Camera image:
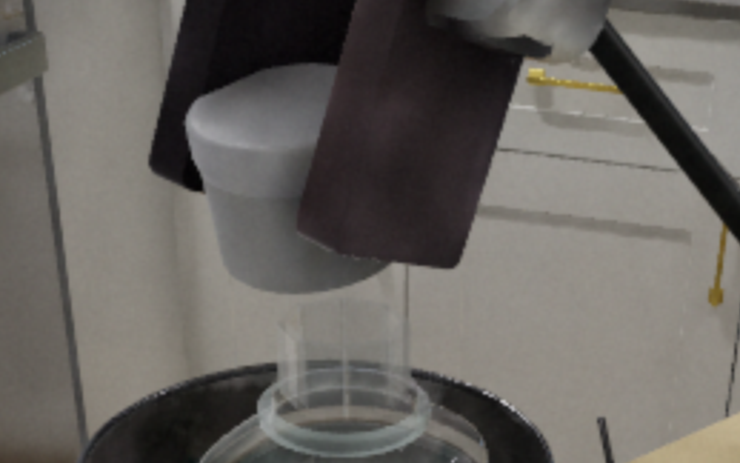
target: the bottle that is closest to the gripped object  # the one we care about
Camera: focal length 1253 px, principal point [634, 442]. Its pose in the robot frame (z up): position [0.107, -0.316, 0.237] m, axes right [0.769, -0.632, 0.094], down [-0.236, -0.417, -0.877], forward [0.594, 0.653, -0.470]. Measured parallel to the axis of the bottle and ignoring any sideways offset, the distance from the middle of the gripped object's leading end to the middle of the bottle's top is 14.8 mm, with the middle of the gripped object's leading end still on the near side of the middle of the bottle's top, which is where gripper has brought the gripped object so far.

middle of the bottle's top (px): [344, 321]
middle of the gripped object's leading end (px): [316, 244]
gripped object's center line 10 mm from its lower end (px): [301, 172]
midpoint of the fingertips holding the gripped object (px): [302, 225]
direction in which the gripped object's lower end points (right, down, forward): [0.02, 0.76, 0.65]
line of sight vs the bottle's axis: 66.7 degrees
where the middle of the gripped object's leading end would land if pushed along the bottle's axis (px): [319, 352]
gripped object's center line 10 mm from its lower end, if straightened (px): [314, 166]

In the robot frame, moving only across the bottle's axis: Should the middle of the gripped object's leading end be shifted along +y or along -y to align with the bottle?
+y

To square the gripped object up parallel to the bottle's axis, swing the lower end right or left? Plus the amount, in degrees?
9.1 degrees left

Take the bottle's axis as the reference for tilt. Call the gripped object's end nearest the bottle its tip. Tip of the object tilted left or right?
Right

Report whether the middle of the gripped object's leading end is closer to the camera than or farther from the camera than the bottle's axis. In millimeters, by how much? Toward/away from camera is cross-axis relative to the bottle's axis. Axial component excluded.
10.1 mm closer

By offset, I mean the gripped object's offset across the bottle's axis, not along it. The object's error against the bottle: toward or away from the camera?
Toward

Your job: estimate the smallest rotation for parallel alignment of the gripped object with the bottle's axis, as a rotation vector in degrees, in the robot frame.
[-5, 13, 0]

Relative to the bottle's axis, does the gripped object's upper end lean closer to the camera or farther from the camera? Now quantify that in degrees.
10.5 degrees closer

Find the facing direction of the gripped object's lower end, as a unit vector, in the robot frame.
[0.22, 0.09, -0.97]

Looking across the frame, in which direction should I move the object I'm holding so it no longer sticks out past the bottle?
To the right.

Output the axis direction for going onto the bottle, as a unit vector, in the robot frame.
[0.00, 0.00, -1.00]
